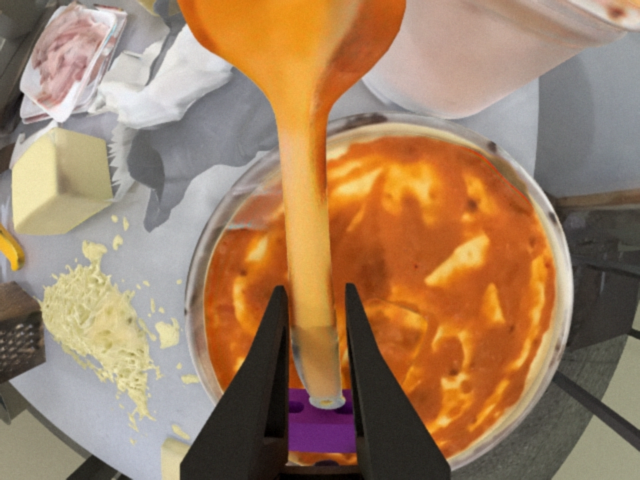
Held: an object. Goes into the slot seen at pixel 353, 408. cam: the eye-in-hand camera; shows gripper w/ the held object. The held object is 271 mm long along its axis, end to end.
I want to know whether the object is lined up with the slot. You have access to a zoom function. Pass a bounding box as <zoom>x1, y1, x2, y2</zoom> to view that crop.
<zoom>270, 320, 400, 450</zoom>
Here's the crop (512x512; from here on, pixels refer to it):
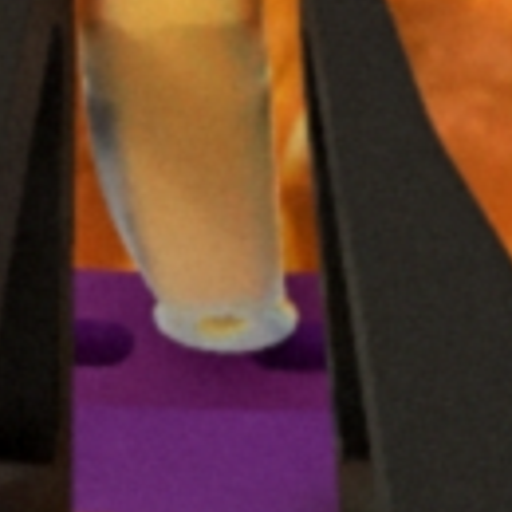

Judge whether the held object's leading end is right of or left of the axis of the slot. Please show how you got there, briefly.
Leading end at (230, 344), slot at (328, 347)
Gap along the axis ≈ 2.8 mm
Pushed straight in, it lands at (231, 352)
Its miss has a component of 97.7 px left
Scale that way ≈ 6.13 px/mm
Offset = 97.7 / 6.13 = 15.9 mm
=> Left

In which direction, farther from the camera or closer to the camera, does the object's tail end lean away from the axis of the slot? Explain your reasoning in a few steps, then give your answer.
Leading end at (230, 344)
50 mm back along its center line: (204, 189)
If it were straight, that would be at (206, 144)
The difference has a component of 42.0 px closer to the camera
At about 5.54 px/mm, that's 42.0 / 5.54 = 7.6 mm
Its tail end leans asin(7.6 / 50) = 9° that way, so its leading end points farther from the camera
=> Closer

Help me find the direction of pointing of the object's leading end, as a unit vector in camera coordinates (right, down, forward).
[0.09, 0.84, 0.54]

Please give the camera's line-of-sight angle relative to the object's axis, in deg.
24 degrees
